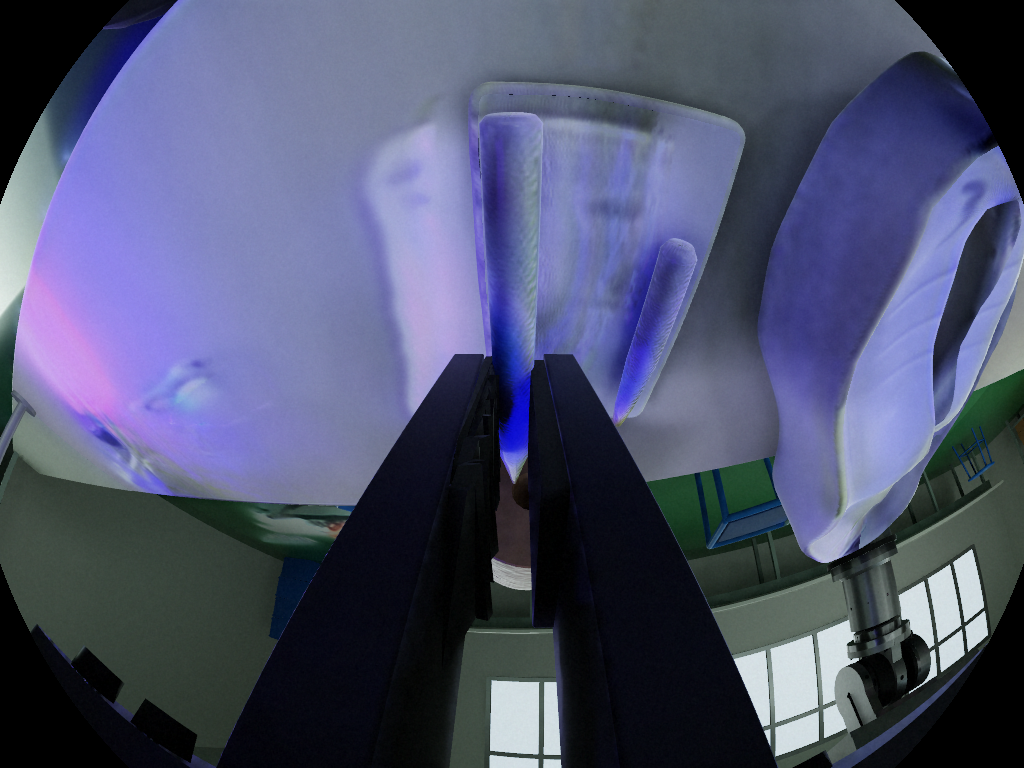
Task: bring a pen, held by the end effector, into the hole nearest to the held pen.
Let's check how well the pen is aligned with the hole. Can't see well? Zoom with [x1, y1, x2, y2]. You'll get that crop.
[460, 410, 610, 560]
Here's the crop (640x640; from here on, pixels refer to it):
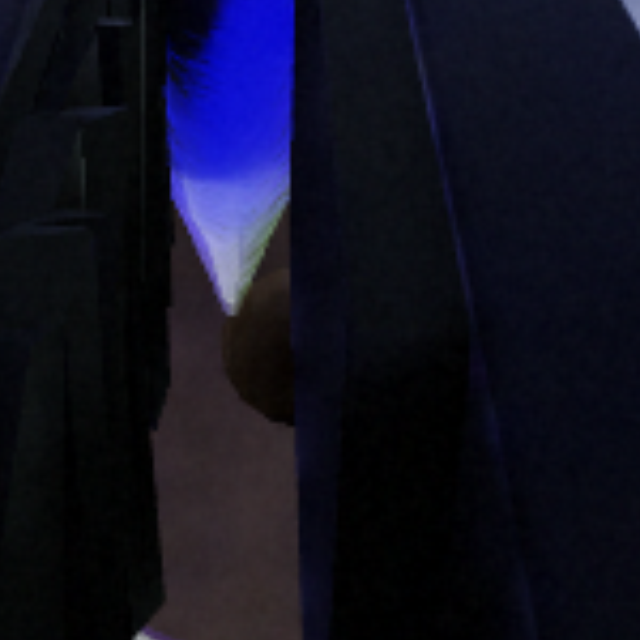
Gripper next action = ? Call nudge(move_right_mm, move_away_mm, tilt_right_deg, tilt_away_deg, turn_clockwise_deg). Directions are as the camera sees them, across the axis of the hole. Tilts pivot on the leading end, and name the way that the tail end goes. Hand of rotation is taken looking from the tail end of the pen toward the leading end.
nudge(6.0, -2.0, 1, -1, 0)
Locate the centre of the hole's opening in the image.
[311, 345]
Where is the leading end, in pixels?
[231, 308]
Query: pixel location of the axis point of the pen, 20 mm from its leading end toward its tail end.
[230, 171]
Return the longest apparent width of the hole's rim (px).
181
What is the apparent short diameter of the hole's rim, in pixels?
162
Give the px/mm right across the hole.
13.7
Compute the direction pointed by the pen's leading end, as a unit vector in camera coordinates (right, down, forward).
[0.01, 0.65, 0.76]
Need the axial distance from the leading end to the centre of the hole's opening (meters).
0.0010
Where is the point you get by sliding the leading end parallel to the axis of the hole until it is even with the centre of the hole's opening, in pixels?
[231, 314]
